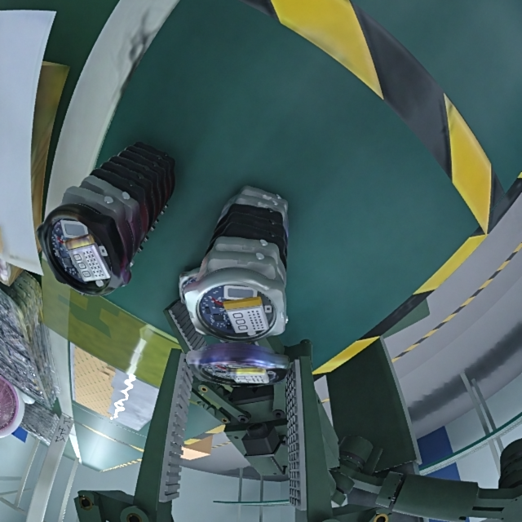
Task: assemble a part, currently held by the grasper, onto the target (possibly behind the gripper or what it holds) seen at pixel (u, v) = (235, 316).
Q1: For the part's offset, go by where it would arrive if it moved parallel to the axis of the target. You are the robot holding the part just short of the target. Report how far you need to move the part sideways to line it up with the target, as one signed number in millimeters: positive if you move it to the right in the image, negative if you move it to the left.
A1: -4.0 mm

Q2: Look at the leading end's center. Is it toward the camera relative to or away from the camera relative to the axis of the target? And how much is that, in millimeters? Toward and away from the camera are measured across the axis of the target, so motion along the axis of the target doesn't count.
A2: 19.3 mm away

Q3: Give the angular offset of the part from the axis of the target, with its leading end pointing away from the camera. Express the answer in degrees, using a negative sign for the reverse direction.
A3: -15

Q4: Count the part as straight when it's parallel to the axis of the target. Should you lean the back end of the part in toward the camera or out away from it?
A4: toward

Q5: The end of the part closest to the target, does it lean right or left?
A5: It leans left.
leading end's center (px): (239, 358)
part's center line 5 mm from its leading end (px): (238, 368)
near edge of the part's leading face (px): (242, 341)
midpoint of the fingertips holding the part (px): (239, 365)
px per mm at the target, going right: 2.2
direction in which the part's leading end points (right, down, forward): [0.02, -0.75, 0.67]
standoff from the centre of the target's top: 10.2 mm
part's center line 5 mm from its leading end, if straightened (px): (238, 367)
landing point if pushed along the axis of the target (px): (241, 342)
